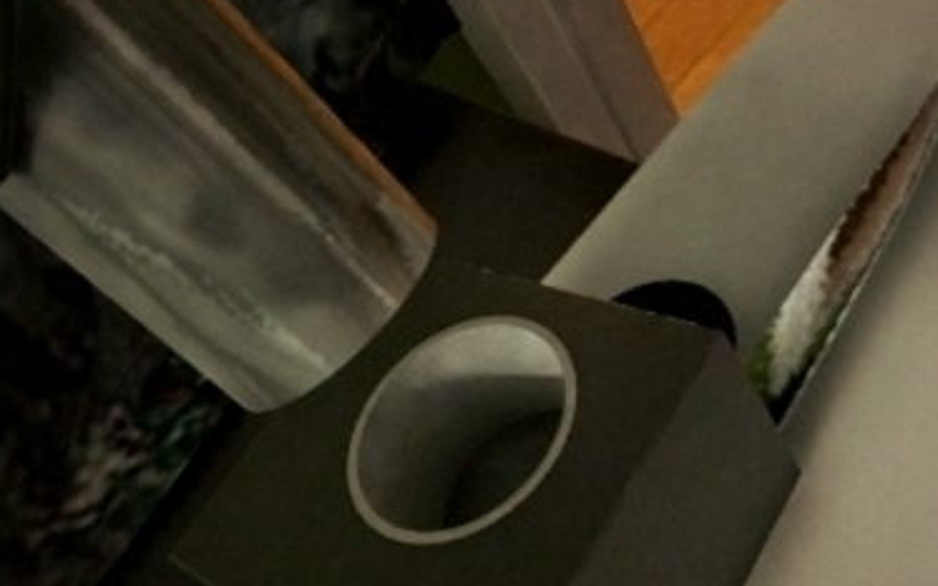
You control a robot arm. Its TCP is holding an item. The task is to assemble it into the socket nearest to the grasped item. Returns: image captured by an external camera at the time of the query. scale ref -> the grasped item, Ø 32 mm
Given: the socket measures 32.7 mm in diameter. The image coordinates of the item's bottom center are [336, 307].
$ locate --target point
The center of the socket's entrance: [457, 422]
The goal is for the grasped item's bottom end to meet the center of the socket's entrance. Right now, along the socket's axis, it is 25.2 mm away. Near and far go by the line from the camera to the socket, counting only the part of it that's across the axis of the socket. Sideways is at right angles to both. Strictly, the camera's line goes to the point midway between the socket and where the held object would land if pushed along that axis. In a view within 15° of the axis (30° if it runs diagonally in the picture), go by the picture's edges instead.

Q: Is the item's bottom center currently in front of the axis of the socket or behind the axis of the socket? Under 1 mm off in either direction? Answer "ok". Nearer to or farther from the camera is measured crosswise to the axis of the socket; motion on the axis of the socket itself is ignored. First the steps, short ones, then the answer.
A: Bottom at [336, 307], socket at [457, 422]
Gap along the axis ≈ 25.2 mm
Pushed straight in, it lands at [441, 412]
Its miss has a component of 18.5 px away from the viewer
Scale that way ≈ 5.03 px/mm
Offset = 18.5 / 5.03 = 3.7 mm
=> behind

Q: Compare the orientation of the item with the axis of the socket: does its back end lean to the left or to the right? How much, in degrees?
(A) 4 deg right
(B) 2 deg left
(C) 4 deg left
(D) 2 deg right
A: B

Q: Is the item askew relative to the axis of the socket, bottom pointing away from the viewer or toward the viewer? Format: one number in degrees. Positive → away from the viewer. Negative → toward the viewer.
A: -17

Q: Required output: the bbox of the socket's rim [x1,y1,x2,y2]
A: [356, 324, 565, 532]

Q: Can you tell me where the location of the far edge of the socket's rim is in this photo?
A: [403, 367]

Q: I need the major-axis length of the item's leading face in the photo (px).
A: 266 px

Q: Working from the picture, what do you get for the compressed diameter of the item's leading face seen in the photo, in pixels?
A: 84 px

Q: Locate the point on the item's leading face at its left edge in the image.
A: [240, 402]

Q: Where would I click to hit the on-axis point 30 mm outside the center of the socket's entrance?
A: [329, 292]

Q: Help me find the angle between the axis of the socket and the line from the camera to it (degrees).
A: 45 deg

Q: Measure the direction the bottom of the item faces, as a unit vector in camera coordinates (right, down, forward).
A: [0.59, 0.65, 0.48]

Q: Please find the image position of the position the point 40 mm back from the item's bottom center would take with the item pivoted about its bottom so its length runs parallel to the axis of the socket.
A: [88, 60]
